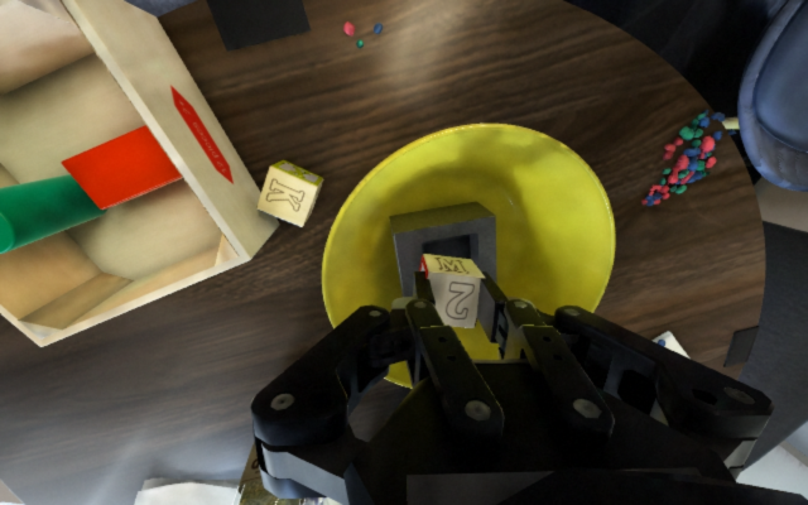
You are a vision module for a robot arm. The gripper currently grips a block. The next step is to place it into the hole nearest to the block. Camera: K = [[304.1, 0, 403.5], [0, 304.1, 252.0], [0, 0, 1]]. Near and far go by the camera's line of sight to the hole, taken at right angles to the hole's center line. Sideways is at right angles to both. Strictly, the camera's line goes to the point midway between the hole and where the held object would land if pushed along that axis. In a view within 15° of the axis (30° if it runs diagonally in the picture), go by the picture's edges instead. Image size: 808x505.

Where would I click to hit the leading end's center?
(443, 278)
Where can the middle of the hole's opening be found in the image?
(451, 262)
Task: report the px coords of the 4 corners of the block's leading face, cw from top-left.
(421, 252), (472, 259), (463, 303), (414, 298)
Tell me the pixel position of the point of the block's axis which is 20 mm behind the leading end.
(449, 292)
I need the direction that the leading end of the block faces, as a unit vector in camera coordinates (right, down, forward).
[-0.04, -0.28, 0.96]
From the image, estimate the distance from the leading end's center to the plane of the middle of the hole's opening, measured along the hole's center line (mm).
15.2
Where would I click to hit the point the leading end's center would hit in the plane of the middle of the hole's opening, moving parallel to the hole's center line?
(437, 268)
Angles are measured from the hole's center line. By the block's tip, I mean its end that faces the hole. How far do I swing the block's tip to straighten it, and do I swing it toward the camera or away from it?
8°, toward the camera
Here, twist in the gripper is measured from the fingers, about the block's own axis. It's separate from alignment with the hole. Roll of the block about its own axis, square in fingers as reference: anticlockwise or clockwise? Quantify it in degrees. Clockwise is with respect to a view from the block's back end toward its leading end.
7 deg clockwise
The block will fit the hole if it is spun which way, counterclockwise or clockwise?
counterclockwise
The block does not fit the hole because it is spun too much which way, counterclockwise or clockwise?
clockwise
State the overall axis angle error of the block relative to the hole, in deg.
8
